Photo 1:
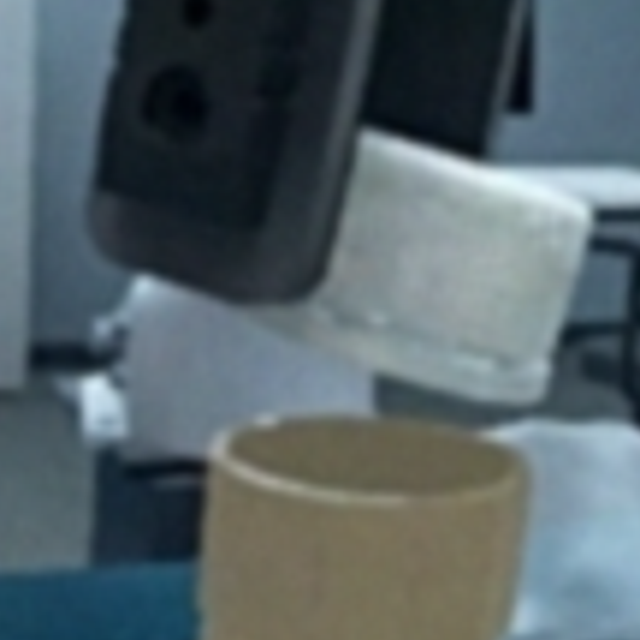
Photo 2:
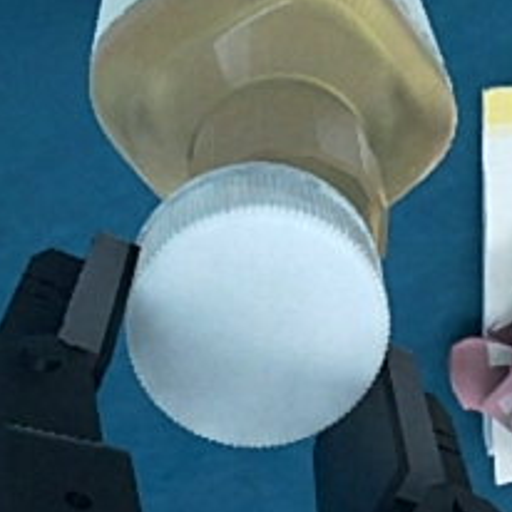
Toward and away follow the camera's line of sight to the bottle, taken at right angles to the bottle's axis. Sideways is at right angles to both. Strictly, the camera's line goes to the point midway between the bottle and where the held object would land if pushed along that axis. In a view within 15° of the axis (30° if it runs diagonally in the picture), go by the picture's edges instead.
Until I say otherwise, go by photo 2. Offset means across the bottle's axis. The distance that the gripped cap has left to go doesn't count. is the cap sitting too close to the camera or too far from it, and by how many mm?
too far from the camera, 1.0 mm
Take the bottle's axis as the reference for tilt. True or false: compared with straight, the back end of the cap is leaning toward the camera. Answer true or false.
true
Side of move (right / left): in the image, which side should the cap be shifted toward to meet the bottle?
Right
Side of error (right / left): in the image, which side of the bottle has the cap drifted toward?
Left
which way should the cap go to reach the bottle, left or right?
right
